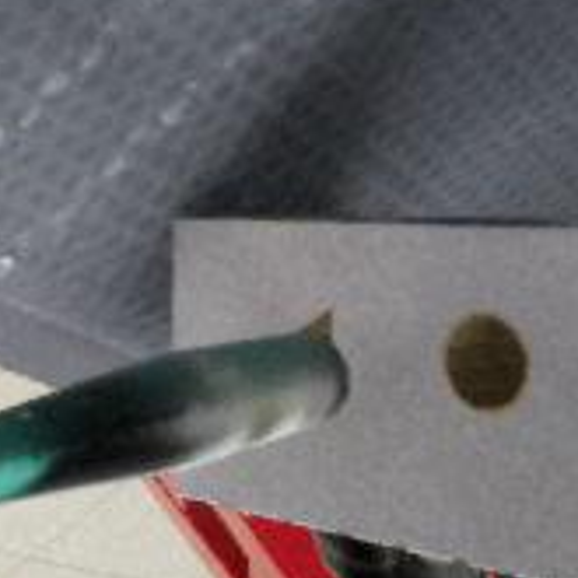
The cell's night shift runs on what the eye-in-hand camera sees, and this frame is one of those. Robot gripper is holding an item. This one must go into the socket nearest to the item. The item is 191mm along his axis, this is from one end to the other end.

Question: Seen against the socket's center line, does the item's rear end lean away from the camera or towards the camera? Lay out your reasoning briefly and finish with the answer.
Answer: If it were straight, the item would be seen about 44° from end-on
It's seen about 27° from end-on
Its rear end leans 44 - 27 = 17° towards the camera, so its leading end points away from the camera
=> Towards

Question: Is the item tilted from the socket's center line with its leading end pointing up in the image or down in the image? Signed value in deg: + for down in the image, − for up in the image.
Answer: -4

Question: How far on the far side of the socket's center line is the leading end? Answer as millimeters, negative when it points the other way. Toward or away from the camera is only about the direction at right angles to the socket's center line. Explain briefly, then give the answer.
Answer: Leading end at (306, 378), socket at (484, 362)
Gap along the axis ≈ 32.0 mm
Pushed straight in, it lands at (486, 361)
Its miss has a component of 1.5 px towards the camera
Scale that way ≈ 6.52 px/mm
Offset = 1.5 / 6.52 = 0.2 mm
=> -0.2

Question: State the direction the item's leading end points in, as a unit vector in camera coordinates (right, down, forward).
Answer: [0.63, -0.04, 0.77]

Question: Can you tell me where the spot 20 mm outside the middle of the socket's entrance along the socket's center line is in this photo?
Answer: (376, 372)

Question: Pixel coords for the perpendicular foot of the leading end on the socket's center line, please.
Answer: (304, 379)

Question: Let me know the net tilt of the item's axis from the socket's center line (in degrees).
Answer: 18
